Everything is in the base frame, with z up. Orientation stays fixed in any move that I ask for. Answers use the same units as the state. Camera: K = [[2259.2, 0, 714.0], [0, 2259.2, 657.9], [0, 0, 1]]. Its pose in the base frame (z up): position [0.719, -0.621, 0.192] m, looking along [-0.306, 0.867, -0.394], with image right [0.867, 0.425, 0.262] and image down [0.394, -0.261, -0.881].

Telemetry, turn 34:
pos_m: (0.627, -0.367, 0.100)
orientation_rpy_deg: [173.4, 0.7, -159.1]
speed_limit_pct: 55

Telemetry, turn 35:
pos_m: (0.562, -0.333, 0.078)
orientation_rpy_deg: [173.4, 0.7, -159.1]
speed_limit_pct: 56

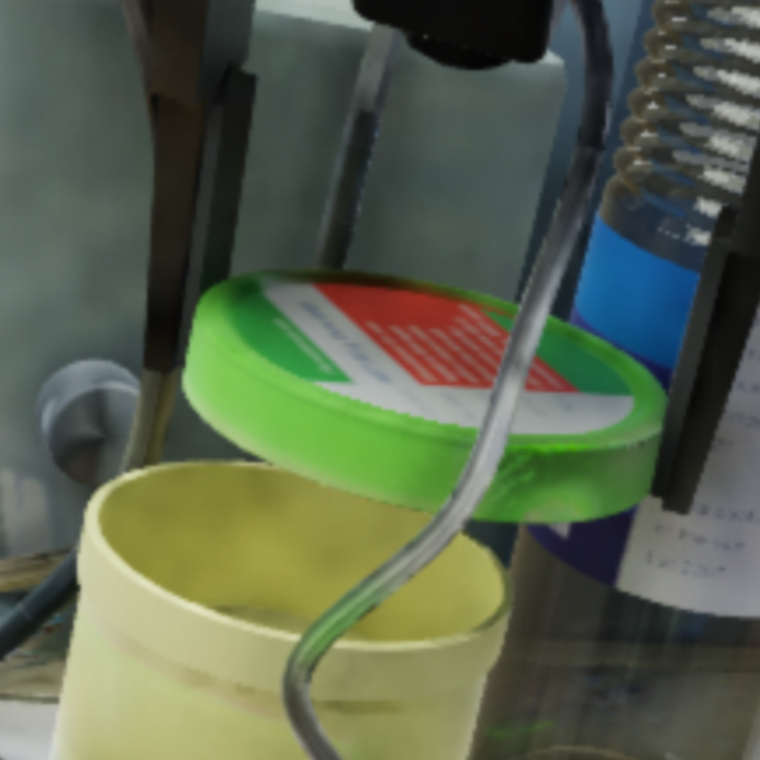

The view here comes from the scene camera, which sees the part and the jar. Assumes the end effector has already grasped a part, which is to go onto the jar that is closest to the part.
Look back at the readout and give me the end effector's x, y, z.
(0.562, -0.333, 0.078)

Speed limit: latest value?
56%

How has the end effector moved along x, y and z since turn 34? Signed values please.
(-0.065, 0.034, -0.022)
